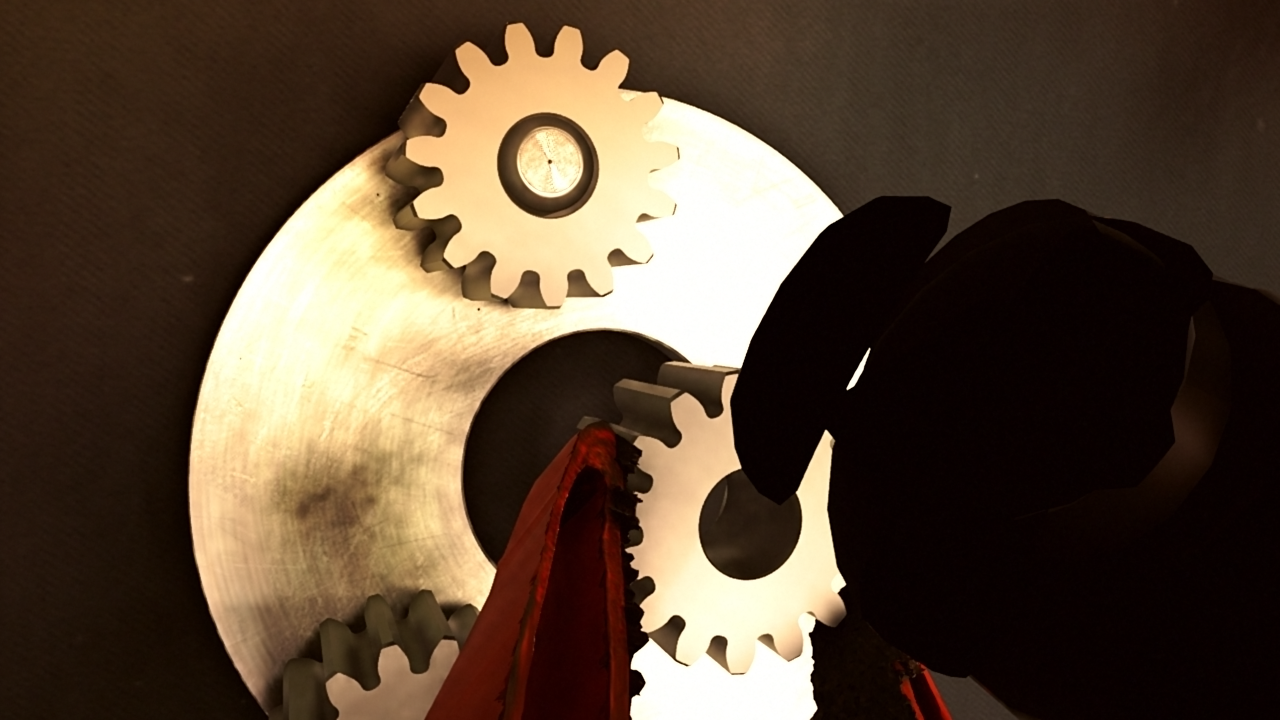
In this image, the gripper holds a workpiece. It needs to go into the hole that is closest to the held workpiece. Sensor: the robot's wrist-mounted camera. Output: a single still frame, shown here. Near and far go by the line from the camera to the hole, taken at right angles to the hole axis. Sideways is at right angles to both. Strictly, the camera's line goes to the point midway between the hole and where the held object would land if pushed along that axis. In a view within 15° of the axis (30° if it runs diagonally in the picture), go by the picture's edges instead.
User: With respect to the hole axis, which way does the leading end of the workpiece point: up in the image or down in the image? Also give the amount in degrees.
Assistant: Down, 0.2°
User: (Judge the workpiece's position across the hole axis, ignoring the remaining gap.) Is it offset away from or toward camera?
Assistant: Away
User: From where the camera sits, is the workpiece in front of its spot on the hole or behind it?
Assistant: behind
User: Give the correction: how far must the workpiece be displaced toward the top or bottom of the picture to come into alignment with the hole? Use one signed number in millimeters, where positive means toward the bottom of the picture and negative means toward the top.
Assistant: +2.8 mm
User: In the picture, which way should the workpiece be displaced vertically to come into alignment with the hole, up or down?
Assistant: Down
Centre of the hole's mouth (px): (603,469)
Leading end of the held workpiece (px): (683,491)
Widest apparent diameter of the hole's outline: 282 px
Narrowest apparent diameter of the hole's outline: 260 px
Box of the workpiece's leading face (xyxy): [557, 362, 798, 621]
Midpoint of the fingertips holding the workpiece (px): (709,538)
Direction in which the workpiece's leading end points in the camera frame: [-0.33, -0.05, 0.94]
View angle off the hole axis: 20.4°
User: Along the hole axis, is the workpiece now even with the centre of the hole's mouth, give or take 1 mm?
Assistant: No
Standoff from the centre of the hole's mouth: 22.0 mm
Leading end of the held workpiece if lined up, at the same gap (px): (645,492)
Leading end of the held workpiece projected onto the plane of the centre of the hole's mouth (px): (637,469)
